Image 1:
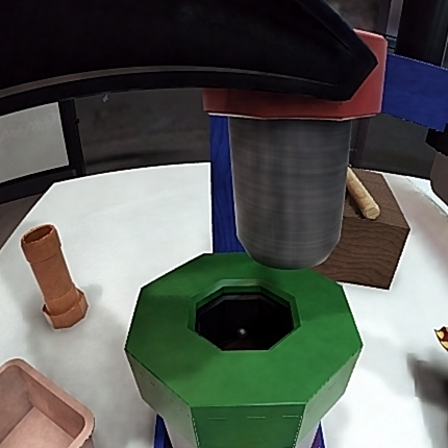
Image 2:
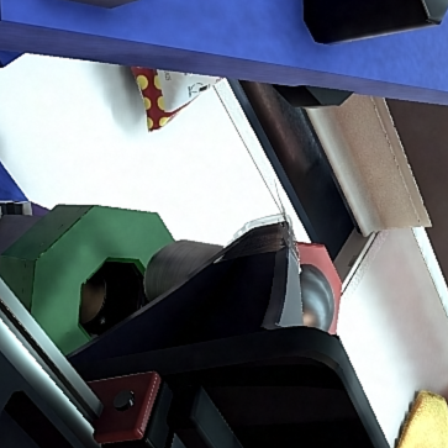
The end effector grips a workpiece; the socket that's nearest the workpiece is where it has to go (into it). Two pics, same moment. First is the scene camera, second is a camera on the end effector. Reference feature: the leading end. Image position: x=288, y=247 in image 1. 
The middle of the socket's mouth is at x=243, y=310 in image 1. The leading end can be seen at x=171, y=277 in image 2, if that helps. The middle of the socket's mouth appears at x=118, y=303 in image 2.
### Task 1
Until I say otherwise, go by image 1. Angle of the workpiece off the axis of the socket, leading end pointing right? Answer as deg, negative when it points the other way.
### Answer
5
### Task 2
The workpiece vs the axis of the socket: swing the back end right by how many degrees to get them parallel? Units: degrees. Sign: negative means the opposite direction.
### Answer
5
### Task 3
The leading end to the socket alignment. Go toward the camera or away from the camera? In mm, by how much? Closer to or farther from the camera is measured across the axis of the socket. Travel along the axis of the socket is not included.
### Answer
Toward, 4.9 mm
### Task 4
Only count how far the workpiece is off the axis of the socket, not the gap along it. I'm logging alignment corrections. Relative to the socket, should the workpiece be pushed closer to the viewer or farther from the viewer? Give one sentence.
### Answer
It should be pushed closer to the viewer.
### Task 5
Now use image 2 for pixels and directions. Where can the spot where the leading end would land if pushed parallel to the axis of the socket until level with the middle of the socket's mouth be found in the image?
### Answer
x=134, y=272
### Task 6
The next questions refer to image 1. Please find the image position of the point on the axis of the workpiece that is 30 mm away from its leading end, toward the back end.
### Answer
x=289, y=132
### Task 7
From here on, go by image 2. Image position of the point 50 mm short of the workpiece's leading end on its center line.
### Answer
x=292, y=307
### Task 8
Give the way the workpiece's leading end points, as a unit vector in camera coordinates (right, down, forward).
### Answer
[-0.69, -0.08, 0.72]
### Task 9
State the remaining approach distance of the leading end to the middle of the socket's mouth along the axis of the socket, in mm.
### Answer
18.3 mm
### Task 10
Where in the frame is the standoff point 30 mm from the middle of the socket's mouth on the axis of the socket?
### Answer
x=181, y=316
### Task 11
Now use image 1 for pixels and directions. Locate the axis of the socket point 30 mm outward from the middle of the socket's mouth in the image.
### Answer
x=246, y=211
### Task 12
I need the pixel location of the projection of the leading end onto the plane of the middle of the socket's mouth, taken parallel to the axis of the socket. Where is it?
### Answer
x=281, y=302
